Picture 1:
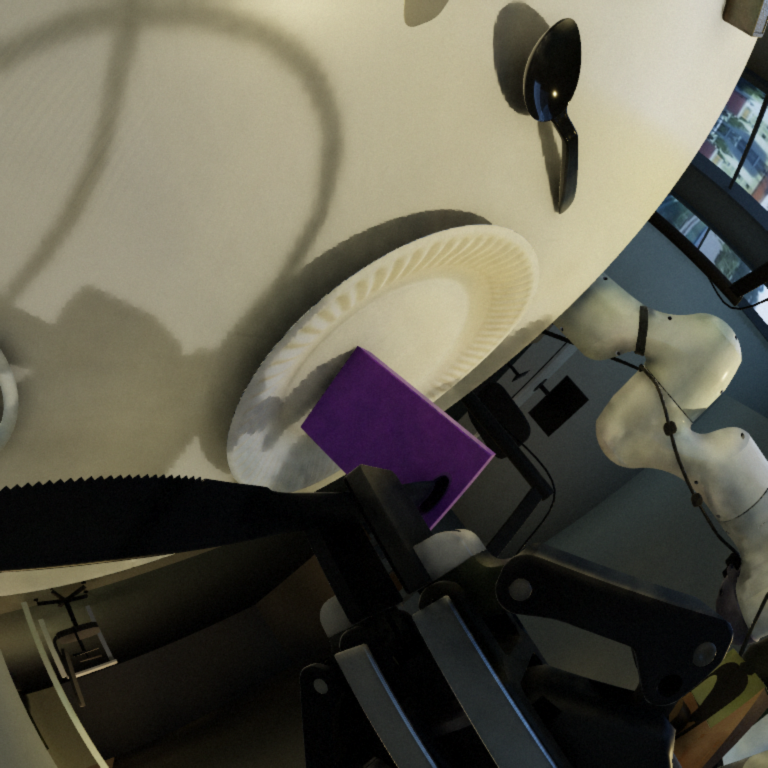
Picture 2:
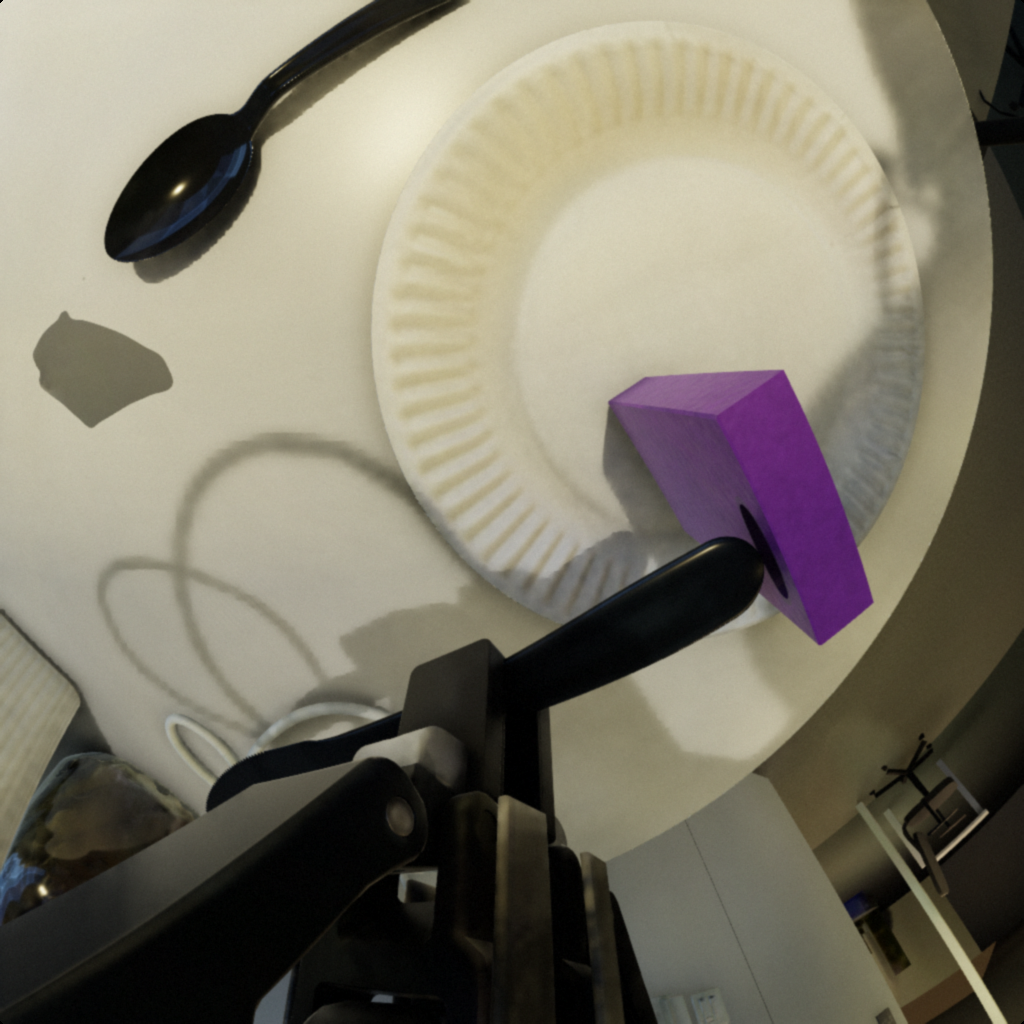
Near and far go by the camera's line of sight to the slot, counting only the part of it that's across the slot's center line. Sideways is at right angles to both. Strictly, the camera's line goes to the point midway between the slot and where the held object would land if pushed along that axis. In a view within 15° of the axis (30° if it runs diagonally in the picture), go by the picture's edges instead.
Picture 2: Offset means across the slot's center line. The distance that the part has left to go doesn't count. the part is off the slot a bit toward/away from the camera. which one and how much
away, 2 mm

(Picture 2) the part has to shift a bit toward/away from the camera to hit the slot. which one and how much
toward, 2 mm

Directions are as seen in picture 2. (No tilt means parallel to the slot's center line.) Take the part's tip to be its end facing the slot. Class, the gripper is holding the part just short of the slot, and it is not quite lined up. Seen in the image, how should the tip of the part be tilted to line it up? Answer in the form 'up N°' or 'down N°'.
up 4.0°

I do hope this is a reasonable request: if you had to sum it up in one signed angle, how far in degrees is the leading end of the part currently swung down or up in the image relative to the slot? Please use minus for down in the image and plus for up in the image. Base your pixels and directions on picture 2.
-4.0°
